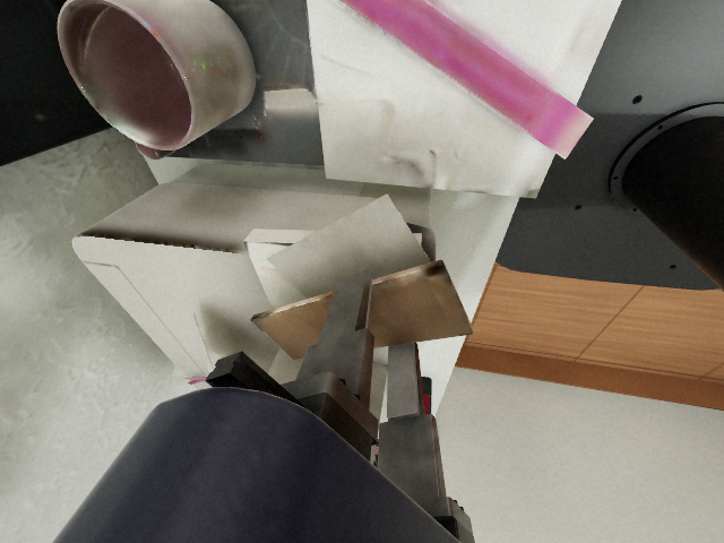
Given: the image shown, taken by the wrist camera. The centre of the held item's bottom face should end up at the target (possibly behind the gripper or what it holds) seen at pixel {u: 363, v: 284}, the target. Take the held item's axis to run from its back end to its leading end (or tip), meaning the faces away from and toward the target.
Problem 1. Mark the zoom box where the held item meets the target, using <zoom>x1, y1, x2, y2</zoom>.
<zoom>190, 90, 600, 500</zoom>
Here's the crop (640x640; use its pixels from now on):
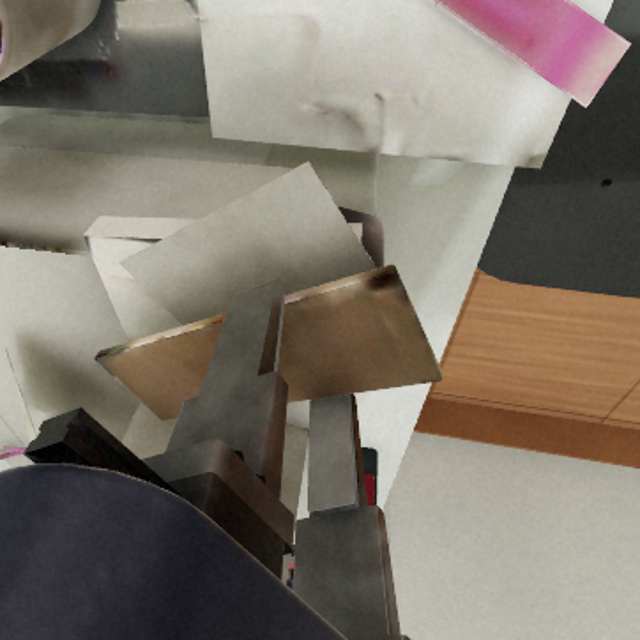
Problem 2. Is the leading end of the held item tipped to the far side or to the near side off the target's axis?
far side
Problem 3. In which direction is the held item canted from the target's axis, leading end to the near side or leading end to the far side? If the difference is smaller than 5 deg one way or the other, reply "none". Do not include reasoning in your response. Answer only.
none
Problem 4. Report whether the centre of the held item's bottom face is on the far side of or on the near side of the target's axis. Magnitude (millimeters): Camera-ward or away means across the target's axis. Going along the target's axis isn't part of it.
10 mm to the far side
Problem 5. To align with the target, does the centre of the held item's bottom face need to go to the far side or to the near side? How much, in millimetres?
10 mm to the near side
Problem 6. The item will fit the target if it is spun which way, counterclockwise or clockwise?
counterclockwise
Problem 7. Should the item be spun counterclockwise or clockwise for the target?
Counterclockwise
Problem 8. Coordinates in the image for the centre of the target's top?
[271, 303]
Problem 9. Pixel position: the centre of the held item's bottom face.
[252, 358]
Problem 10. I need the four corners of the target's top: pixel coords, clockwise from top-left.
[117, 262], [308, 160], [426, 345], [248, 389]
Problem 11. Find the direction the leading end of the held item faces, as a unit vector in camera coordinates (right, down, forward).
[0.20, -0.61, 0.76]
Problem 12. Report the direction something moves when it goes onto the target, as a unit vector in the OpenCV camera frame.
[0.19, -0.66, 0.72]
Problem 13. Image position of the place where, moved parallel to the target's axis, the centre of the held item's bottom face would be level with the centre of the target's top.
[264, 317]
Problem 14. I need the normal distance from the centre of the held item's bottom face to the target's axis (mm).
10
